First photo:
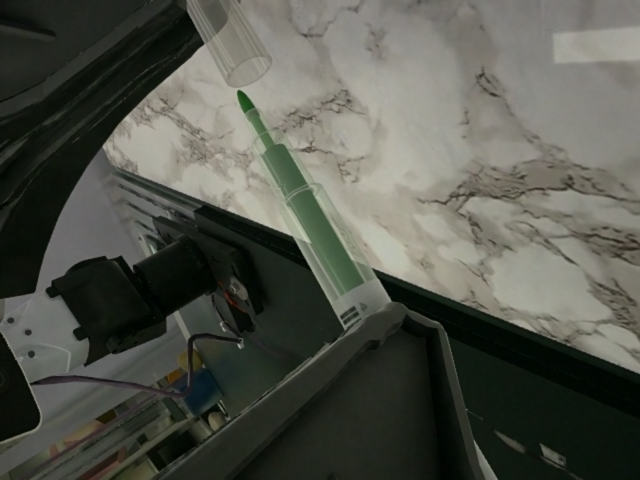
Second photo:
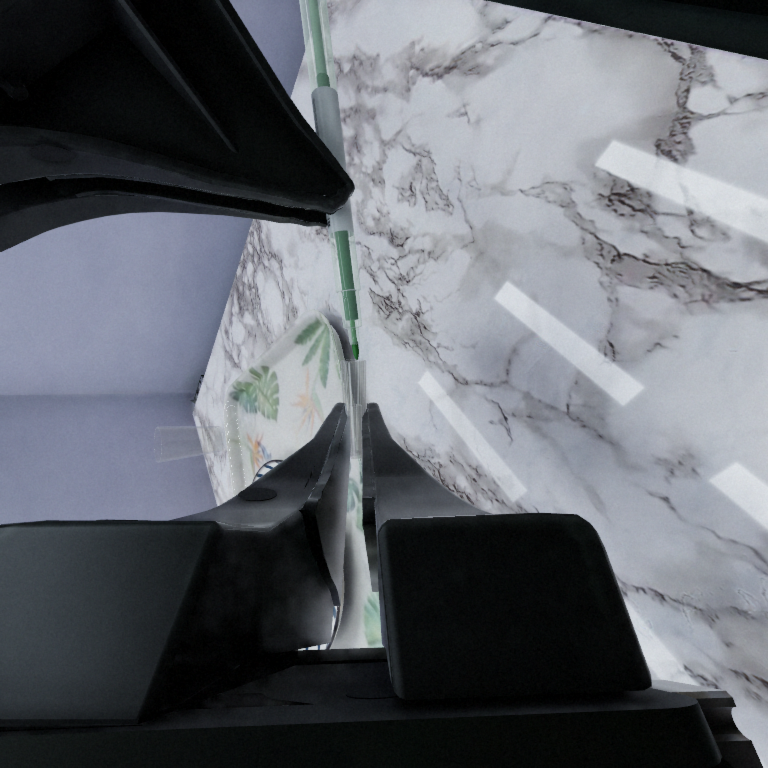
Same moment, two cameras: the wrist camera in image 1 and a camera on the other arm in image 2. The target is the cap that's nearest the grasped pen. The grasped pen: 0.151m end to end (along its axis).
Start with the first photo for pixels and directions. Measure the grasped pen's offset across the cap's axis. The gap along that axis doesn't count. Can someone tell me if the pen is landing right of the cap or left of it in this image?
It's landing left of it.
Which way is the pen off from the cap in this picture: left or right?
left
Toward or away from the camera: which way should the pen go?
Toward the camera
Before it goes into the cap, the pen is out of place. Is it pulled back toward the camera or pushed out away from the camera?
Pushed out
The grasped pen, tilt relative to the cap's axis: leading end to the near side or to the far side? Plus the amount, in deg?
Far side, 7°
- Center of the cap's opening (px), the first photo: (249, 71)
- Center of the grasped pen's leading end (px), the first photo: (238, 90)
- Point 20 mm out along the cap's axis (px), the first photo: (298, 154)
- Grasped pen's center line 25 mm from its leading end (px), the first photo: (295, 188)
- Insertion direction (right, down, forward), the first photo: [-0.49, -0.86, 0.15]
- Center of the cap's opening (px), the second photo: (353, 360)
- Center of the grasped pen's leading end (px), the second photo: (356, 360)
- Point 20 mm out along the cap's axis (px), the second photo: (352, 311)
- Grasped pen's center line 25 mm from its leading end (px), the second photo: (349, 296)
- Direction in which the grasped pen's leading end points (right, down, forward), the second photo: [0.11, 0.99, 0.11]
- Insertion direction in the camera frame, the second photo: [0.01, 0.99, 0.15]
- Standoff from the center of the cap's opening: 0.6 mm
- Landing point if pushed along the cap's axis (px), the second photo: (357, 361)
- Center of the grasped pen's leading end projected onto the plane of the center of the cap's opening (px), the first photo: (236, 87)
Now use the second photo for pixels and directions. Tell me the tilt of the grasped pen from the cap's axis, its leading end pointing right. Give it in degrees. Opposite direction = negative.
+6
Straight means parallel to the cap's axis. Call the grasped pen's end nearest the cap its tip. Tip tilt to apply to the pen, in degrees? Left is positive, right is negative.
+6°
